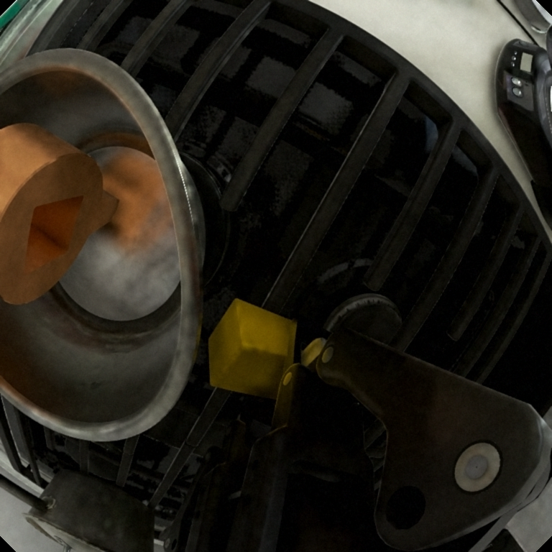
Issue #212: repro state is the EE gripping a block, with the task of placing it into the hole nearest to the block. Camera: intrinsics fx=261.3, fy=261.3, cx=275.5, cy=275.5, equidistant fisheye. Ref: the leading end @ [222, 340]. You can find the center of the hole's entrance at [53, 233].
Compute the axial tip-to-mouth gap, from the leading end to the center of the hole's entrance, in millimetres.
83.8
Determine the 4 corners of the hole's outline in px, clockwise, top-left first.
[34, 206], [84, 195], [67, 252], [23, 276]
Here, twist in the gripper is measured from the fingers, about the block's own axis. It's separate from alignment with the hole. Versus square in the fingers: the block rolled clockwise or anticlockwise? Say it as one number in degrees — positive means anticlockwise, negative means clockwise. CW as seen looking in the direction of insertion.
-2
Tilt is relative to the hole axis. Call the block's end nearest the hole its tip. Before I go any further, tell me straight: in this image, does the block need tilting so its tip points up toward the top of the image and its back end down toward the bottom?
Yes
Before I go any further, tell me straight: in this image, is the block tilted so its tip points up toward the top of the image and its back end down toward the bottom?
No
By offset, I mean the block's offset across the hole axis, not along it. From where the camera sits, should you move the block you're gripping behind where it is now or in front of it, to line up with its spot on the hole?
In front
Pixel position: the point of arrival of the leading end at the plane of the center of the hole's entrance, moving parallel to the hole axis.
[58, 235]
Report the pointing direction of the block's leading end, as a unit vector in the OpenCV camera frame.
[-0.81, -0.39, -0.44]
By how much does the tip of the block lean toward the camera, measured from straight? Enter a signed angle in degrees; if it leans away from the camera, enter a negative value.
11°
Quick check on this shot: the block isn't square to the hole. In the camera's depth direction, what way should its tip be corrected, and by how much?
Away from the camera, 11°
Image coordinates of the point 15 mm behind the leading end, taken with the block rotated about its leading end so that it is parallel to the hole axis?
[253, 357]
